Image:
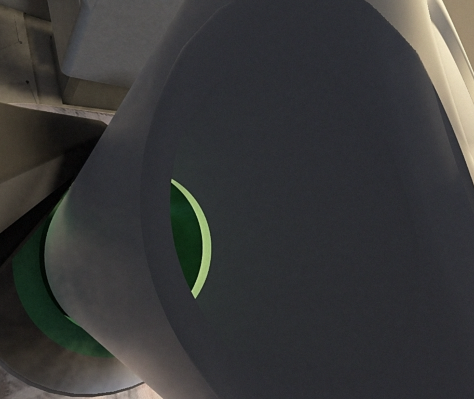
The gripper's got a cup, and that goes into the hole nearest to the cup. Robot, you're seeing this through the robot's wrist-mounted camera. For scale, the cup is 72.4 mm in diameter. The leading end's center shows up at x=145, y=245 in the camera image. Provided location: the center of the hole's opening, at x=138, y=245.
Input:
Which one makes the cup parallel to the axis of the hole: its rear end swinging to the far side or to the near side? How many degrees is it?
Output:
far side, 4 degrees
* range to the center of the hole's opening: 12.2 cm
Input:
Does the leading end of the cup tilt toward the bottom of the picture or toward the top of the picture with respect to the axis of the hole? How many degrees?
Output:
down, 1 degree
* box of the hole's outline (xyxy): [39, 167, 202, 336]
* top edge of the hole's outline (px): x=129, y=167
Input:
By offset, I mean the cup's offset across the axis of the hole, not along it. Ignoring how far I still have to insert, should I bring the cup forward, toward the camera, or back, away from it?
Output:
I should bring it back.
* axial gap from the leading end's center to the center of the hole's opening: 9 mm
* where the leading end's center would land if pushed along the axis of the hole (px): x=136, y=246
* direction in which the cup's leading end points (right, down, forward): [-0.59, 0.22, 0.78]
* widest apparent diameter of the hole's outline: 171 px
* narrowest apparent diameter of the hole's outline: 161 px
